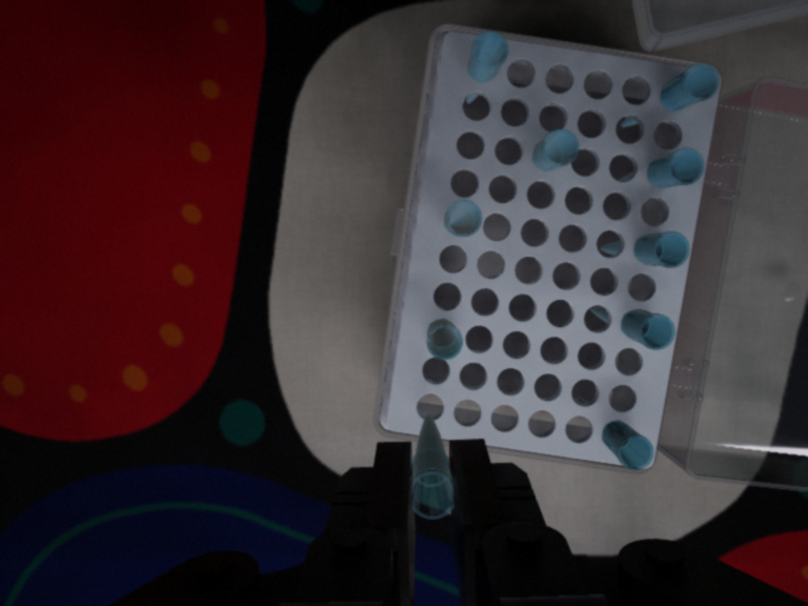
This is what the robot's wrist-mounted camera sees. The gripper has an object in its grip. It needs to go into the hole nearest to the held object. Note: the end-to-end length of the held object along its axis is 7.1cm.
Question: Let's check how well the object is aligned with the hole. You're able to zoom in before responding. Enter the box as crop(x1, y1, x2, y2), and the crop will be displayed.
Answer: crop(370, 380, 480, 490)
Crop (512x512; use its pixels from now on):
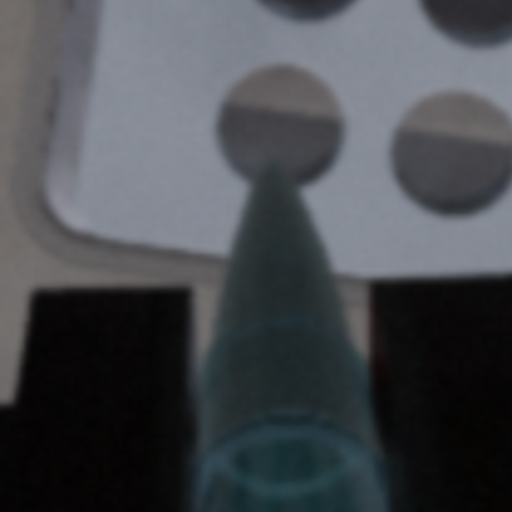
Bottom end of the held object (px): (272,171)
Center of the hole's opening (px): (281,126)
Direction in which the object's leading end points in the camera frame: [0.02, -0.06, 1.00]
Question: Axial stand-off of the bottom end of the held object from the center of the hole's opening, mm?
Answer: Can't tell exactly from nearly end-on: roughly 0 to 14 mm. A look from the side would settle it.
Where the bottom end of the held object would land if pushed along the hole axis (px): (271,155)
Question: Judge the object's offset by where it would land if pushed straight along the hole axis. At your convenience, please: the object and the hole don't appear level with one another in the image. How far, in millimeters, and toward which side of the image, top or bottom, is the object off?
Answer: Toward the bottom, 2 mm
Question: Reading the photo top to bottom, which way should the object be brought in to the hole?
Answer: Toward the top
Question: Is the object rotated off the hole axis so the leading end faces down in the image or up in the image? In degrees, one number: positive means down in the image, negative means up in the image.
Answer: 1
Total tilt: 1 degree
